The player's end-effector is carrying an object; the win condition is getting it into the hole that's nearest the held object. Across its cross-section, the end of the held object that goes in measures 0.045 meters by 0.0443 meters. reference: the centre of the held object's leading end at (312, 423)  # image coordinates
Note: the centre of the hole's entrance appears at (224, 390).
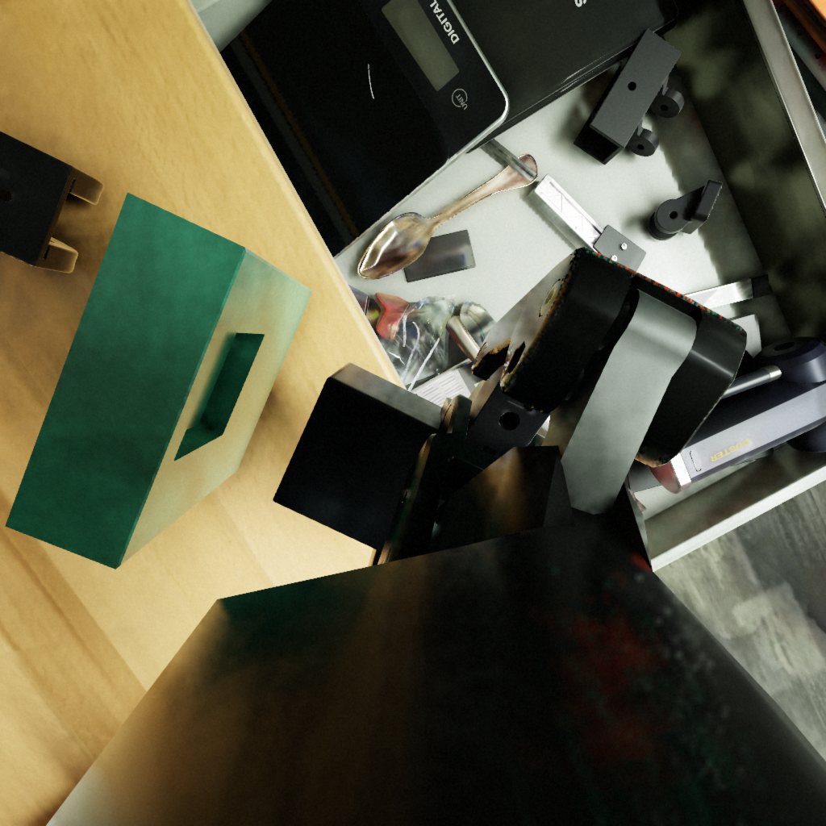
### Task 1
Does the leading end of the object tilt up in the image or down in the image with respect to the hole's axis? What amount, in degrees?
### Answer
Up, 1°
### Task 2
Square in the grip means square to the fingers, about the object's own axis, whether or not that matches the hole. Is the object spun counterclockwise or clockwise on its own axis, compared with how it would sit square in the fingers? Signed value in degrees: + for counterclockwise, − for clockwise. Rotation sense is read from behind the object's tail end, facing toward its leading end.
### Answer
-1
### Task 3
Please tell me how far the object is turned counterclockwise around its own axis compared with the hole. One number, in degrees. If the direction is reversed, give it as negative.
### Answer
4
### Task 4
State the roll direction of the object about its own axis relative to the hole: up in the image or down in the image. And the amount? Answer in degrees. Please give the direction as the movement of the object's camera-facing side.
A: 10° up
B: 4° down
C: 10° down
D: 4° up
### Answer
B
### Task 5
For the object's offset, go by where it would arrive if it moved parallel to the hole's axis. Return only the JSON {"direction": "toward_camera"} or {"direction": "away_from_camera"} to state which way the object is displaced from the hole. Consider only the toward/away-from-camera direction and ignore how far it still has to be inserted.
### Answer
{"direction": "toward_camera"}
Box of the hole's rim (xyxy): [173, 331, 264, 461]
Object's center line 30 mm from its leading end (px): (390, 459)
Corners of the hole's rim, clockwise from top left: (225, 331), (264, 334), (223, 434), (173, 461)
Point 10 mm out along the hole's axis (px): (250, 402)
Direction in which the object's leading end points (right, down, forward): [-0.90, -0.43, -0.09]
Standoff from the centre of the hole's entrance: 34.4 mm
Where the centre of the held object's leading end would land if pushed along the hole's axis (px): (219, 382)
